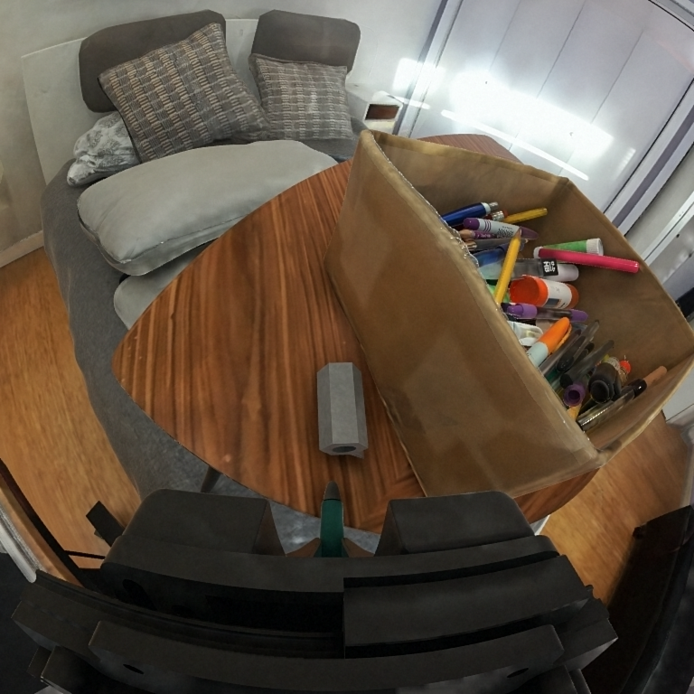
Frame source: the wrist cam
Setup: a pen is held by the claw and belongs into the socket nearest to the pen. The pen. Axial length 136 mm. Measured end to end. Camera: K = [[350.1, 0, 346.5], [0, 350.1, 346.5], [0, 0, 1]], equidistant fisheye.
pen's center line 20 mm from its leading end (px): [332, 521]
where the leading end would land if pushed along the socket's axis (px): [330, 451]
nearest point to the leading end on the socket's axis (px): [346, 480]
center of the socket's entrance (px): [344, 449]
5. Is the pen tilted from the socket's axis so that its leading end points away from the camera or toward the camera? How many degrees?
away, 10°
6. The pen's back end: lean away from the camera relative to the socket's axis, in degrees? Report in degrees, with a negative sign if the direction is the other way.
-10
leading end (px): [332, 481]
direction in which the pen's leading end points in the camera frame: [-0.01, -0.74, 0.68]
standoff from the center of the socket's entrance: 15.4 mm
